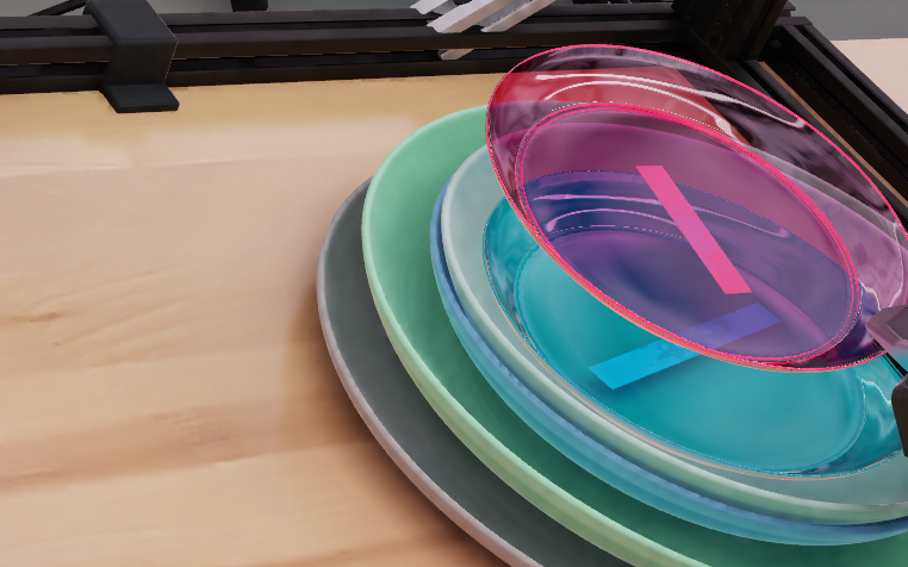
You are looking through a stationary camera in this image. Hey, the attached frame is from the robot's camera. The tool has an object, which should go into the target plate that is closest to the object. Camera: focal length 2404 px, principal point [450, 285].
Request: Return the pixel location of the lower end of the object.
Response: [688, 229]
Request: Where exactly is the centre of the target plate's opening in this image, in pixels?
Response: [725, 301]
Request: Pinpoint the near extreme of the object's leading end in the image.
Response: [634, 327]
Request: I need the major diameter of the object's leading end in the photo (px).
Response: 385
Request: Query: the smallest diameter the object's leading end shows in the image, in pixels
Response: 209
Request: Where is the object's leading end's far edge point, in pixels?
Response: [735, 143]
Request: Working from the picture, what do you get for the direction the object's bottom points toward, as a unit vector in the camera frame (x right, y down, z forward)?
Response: [-0.37, 0.71, 0.60]
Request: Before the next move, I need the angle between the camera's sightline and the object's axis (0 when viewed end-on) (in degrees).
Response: 57
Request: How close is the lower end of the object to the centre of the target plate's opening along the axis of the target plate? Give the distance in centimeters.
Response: 0.76 cm
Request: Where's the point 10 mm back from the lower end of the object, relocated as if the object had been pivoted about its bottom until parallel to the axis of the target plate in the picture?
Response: [700, 205]
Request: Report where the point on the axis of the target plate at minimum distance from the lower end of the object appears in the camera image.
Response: [735, 284]
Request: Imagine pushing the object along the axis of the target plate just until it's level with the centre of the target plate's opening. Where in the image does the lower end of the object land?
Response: [679, 246]
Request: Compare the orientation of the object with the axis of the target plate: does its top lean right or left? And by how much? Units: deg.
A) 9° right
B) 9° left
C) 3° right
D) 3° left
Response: C
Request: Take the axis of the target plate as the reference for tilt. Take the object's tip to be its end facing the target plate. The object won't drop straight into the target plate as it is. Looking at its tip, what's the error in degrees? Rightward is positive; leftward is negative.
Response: -3°
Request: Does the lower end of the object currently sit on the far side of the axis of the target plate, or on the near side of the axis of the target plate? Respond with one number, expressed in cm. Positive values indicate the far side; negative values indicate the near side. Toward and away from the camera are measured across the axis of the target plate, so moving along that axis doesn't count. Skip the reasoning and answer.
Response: 1.84
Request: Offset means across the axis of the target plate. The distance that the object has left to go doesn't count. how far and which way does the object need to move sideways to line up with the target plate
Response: 22.0 mm right
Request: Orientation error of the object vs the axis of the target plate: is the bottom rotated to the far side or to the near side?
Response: Far side
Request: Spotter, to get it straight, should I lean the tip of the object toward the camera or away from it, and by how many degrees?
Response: Toward the camera, 4°
